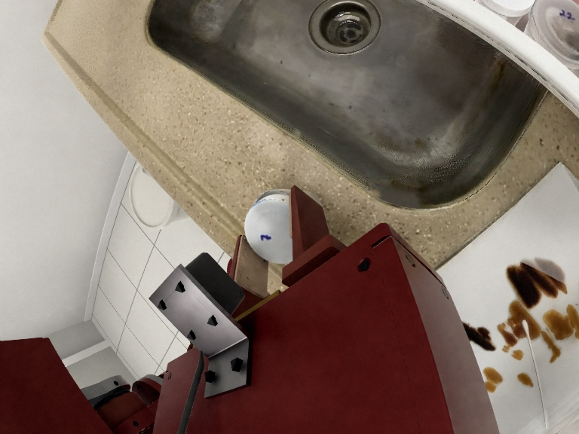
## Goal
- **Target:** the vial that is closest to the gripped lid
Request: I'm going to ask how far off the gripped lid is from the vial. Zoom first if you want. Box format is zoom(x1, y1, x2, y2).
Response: zoom(220, 150, 370, 300)
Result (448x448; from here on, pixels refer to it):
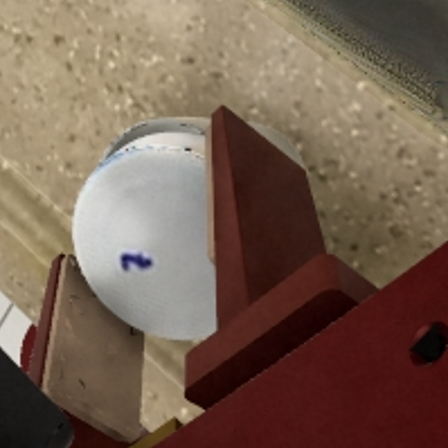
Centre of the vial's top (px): (164, 206)
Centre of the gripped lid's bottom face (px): (182, 230)
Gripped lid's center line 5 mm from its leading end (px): (174, 239)
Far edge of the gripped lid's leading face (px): (98, 255)
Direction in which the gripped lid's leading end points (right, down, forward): [0.30, -0.33, 0.89]
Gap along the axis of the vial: 7.5 mm
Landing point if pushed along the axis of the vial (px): (197, 225)
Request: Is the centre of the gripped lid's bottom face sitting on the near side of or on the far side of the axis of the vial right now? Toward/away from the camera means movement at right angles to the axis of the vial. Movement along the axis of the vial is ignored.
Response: Near side
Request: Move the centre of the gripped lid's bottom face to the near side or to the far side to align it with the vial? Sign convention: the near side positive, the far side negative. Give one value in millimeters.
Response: -6.4
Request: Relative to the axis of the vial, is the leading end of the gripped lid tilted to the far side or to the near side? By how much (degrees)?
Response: Far side, 2 degrees
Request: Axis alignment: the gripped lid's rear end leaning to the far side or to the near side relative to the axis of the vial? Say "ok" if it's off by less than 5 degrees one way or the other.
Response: ok
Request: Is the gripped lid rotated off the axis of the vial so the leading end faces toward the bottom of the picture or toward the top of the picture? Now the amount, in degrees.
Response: Up, 14 degrees
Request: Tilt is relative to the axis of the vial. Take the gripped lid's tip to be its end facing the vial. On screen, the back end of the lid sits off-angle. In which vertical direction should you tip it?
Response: Up
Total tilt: 14 degrees
